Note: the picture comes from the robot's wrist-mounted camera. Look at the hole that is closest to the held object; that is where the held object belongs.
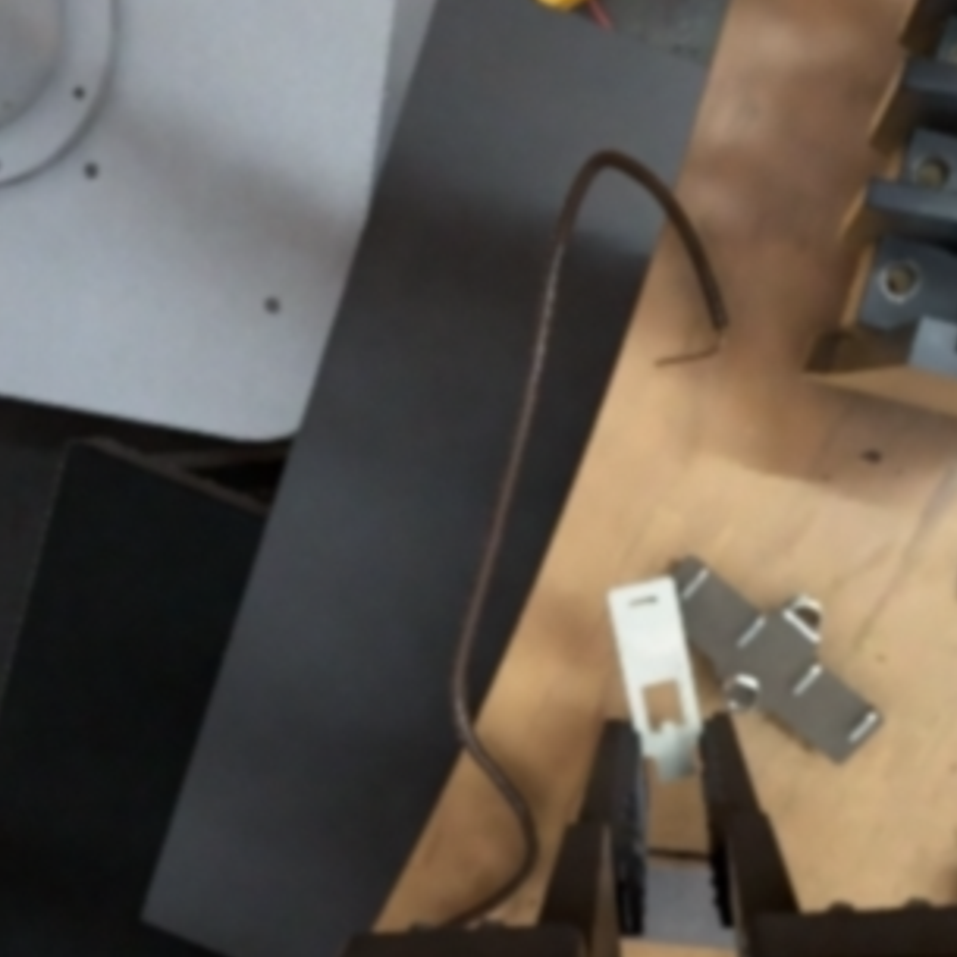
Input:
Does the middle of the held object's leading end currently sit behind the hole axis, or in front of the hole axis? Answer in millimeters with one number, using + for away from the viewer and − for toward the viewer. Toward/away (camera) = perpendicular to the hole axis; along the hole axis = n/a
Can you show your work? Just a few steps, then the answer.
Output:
Leading end at [677, 776], hole at [675, 854]
Gap along the axis ≈ 12.7 mm
Pushed straight in, it lands at [673, 837]
Its miss has a component of 16.7 px away from the viewer
Scale that way ≈ 3.05 px/mm
Offset = 16.7 / 3.05 = 5.5 mm
Answer: +5.5

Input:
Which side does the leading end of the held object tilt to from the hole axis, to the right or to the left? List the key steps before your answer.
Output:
Leading end at [677, 776]
30 mm back along its center line: [648, 630]
If it were straight, that would be at [686, 627]
The difference has a component of 37.3 px to the left
At about 5.33 px/mm, that's 37.3 / 5.33 = 7.0 mm
Its tail end leans asin(7.0 / 30) = 13° that way, so its leading end points to the right
Answer: Right

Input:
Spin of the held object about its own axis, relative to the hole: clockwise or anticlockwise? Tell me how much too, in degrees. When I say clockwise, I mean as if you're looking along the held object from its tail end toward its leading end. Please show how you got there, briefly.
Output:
Across its leading end, its midline runs from [657, 781] to [696, 772]
Matched to the hole, that would run from [657, 779] to [696, 774]
So it's rolled about 11° anticlockwise
Answer: 11 degrees anticlockwise

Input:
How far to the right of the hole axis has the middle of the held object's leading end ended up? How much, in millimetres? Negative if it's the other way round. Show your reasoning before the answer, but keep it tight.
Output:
Leading end at [677, 776], hole at [675, 854]
Gap along the axis ≈ 12.7 mm
Pushed straight in, it lands at [673, 837]
Its miss has a component of 3.4 px to the left
Scale that way ≈ 5.21 px/mm
Offset = 3.4 / 5.21 = 0.7 mm
Answer: -0.7

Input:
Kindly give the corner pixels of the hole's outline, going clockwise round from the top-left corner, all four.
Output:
[642, 846], [710, 852], [710, 862], [641, 856]

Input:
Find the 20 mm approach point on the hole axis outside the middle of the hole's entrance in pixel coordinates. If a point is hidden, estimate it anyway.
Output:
[681, 755]

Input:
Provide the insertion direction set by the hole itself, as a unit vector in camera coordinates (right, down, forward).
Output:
[-0.05, 0.99, 0.15]

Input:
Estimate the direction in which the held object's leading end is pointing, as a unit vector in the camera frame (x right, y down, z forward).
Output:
[0.19, 0.97, 0.15]

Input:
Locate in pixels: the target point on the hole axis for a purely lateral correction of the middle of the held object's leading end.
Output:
[679, 791]

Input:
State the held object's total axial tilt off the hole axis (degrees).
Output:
14
